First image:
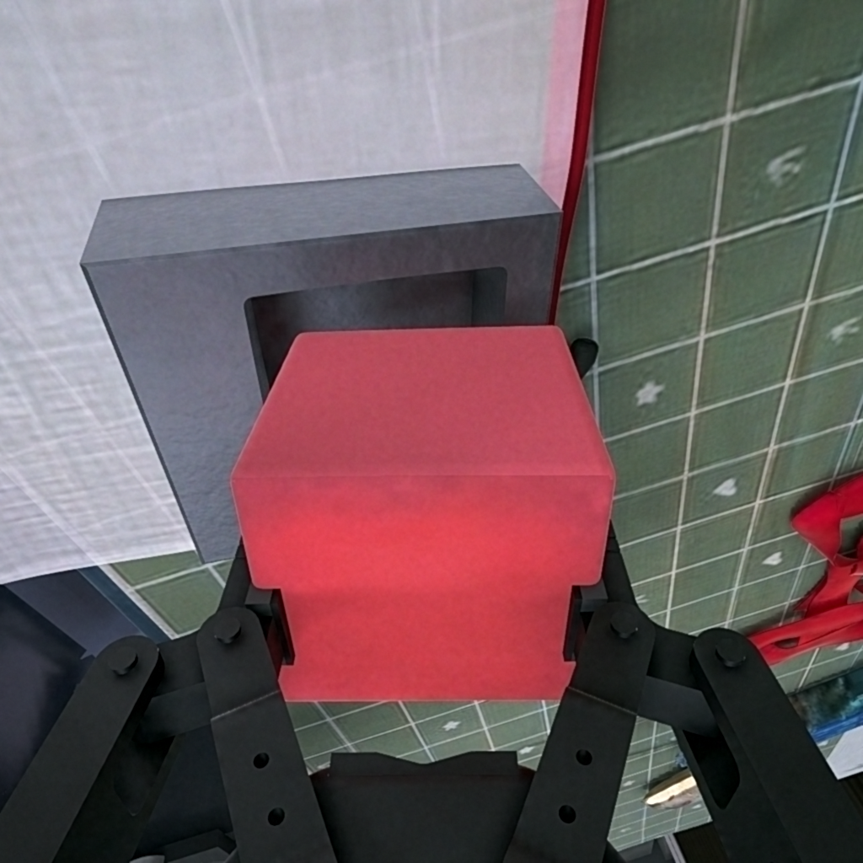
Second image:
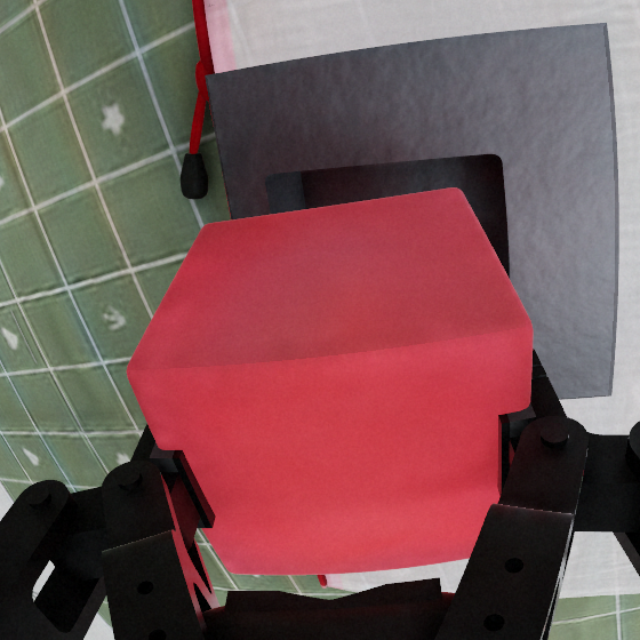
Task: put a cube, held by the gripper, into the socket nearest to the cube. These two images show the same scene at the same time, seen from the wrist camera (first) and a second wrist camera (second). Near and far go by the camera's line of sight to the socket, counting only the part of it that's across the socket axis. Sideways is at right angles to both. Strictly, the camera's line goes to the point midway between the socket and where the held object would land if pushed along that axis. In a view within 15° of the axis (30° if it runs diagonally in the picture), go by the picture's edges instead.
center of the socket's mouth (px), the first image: (384, 385)
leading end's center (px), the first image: (428, 432)
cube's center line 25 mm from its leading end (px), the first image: (427, 485)
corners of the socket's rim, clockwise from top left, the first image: (237, 296), (508, 264), (493, 449), (282, 485)
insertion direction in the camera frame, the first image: [-0.23, -0.66, 0.72]
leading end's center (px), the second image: (348, 311)
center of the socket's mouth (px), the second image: (391, 276)
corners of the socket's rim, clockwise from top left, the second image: (262, 174), (501, 152), (513, 370), (300, 372)
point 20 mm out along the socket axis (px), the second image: (380, 301)
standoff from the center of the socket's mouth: 25.8 mm
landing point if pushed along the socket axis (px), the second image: (366, 277)
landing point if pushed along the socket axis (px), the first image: (410, 380)
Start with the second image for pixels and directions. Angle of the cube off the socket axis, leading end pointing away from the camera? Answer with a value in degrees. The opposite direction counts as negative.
0
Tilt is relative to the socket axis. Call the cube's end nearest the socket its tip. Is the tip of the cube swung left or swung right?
It's swung left.
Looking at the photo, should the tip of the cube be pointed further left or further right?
It should be pointed further right.
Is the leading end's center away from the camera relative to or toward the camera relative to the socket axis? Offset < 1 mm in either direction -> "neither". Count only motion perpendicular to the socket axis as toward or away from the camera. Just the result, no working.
away
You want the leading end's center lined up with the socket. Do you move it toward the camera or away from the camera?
toward
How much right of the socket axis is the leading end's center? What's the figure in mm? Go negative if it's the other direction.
-7.2
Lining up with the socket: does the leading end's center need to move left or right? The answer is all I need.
right
